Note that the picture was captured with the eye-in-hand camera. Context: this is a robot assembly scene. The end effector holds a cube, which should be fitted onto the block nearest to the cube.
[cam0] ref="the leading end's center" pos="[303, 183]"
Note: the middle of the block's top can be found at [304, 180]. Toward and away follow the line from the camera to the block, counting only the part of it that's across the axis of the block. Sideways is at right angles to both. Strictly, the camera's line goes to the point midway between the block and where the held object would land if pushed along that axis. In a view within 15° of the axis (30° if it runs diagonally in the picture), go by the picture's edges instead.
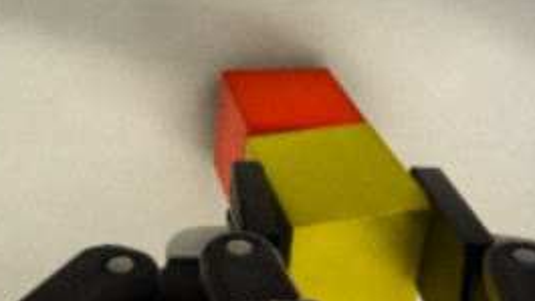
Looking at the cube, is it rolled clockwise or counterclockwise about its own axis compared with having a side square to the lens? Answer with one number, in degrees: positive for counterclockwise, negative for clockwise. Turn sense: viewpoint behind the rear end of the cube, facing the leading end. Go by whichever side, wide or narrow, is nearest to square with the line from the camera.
-28

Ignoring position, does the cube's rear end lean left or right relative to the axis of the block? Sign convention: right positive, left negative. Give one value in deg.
1

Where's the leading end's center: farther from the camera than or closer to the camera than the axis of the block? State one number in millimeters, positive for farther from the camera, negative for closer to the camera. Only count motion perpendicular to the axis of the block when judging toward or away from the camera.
-2.7

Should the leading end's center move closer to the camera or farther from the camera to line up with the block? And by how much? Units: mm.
Farther, 2.7 mm

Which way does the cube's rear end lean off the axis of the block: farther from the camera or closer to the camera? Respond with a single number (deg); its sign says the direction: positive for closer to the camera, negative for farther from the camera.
-4

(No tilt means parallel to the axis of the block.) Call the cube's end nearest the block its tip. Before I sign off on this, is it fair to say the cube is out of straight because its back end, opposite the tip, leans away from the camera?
Yes

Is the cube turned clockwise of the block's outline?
No.

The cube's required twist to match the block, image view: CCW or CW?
CW
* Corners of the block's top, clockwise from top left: [249, 129], [373, 123], [354, 227], [237, 236]
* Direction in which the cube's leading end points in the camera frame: [-0.24, -0.43, 0.87]
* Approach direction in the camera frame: [-0.20, -0.39, 0.90]
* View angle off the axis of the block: 40°
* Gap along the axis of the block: 3.8 mm
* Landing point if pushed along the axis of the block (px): [298, 173]
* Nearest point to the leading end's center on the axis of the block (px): [309, 190]
